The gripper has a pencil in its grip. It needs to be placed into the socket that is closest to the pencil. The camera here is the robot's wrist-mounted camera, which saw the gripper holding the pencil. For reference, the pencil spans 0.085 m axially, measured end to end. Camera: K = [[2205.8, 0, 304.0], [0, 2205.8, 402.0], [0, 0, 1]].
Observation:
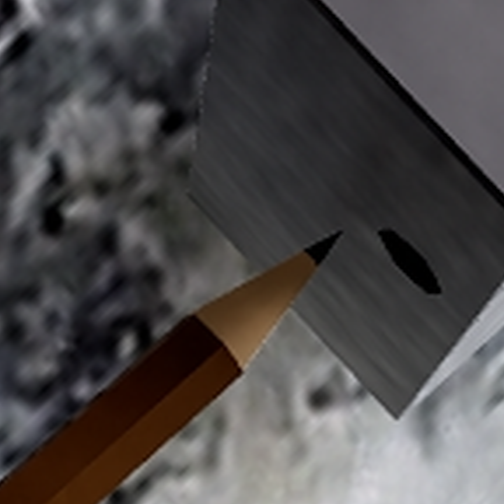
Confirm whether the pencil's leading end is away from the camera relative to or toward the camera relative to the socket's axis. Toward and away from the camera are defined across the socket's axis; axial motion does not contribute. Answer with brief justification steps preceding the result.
Leading end at (343, 229), socket at (410, 262)
Gap along the axis ≈ 3.3 mm
Pushed straight in, it lands at (371, 204)
Its miss has a component of 9.2 px toward the camera
Scale that way ≈ 3.14 px/mm
Offset = 9.2 / 3.14 = 2.9 mm
So: Toward
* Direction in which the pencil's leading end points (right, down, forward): [0.73, -0.66, 0.19]
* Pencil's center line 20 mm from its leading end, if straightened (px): (170, 382)
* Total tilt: 0°
